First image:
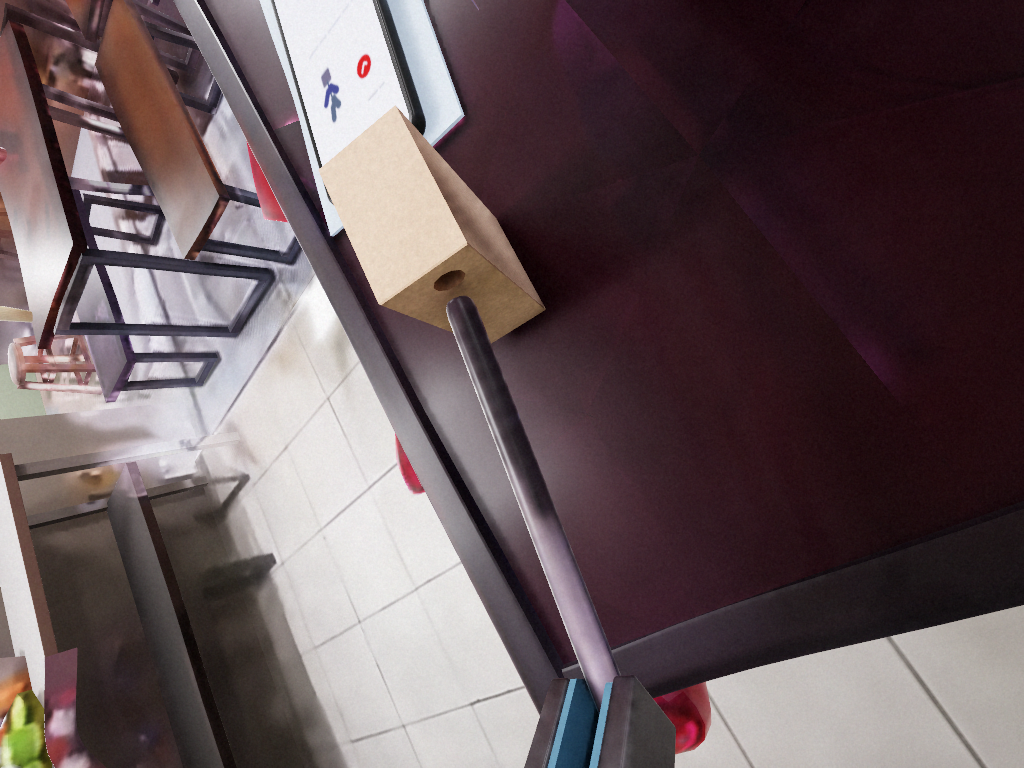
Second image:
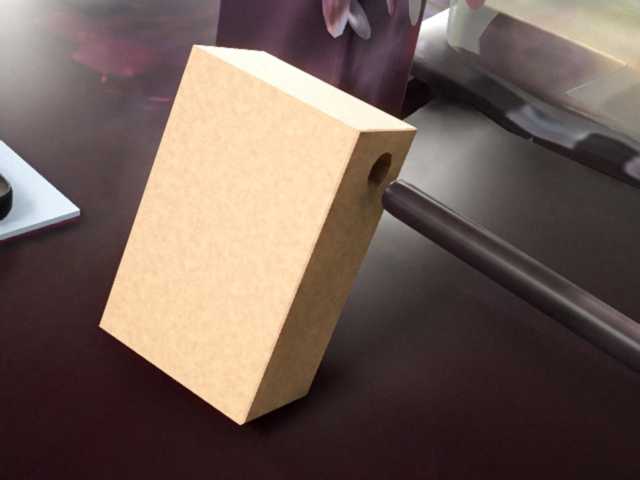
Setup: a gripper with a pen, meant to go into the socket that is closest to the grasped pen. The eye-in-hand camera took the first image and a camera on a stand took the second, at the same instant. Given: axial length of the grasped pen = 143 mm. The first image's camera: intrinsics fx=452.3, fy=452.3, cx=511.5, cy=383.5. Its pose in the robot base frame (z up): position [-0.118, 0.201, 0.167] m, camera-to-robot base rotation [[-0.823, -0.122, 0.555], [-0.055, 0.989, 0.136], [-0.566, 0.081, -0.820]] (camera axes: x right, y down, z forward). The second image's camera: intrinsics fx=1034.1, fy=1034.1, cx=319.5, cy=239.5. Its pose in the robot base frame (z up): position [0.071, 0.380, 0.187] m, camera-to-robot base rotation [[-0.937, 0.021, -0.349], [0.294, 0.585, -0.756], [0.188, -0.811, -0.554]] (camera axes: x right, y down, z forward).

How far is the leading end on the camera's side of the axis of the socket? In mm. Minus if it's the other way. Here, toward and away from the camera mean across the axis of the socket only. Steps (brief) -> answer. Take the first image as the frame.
The first image: leading end at (458, 301), socket at (449, 280)
The second image: leading end at (390, 192), socket at (379, 171)
Let g be the gap along the axis, d the offset away from the first image's camera, and s the offset to the right in the first image
s ≈ -0.5 mm
In the first image it looks 6.3 mm out along the axis: 0.89 g + 0.46 d = 6.3
In the second image it looks 3.2 mm across the axis (down is positive): 1.0 d + 0.04 s = 3.2
Solving: g = 5.4 mm, d = 3.2 mm
=> -3.2

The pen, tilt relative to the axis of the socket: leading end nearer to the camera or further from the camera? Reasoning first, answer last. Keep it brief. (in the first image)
If it were straight, the pen would be seen about 65° from end-on
It's seen about 69° from end-on
Its back end leans 69 - 65 = 4° further from the camera, so its leading end points nearer to the camera
=> nearer
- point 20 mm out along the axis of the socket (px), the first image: (479, 339)
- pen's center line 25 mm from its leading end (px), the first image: (488, 379)
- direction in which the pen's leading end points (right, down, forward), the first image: [-0.36, -0.92, 0.16]
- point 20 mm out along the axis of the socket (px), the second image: (451, 209)
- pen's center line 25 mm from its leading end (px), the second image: (476, 246)
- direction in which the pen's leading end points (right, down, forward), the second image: [-0.72, -0.50, 0.48]
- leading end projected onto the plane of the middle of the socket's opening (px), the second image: (372, 182)
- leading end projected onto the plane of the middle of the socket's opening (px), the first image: (450, 286)

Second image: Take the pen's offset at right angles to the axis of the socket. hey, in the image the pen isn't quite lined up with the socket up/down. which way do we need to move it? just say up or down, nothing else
up

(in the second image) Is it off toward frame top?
No
